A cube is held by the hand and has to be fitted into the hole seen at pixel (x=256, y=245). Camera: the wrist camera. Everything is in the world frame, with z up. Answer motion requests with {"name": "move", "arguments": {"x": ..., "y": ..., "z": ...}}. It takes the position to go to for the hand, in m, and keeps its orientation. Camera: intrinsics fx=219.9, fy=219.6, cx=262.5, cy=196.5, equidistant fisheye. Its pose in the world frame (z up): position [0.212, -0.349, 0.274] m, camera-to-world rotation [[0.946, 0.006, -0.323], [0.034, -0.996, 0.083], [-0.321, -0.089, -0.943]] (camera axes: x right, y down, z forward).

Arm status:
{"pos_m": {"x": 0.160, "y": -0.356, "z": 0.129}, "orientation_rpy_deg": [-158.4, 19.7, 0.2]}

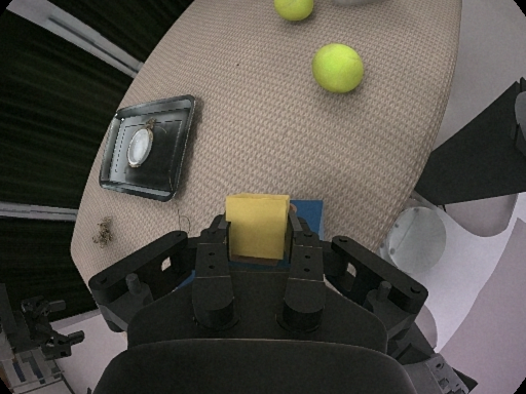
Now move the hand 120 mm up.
{"name": "move", "arguments": {"x": 0.160, "y": -0.356, "z": 0.249}}
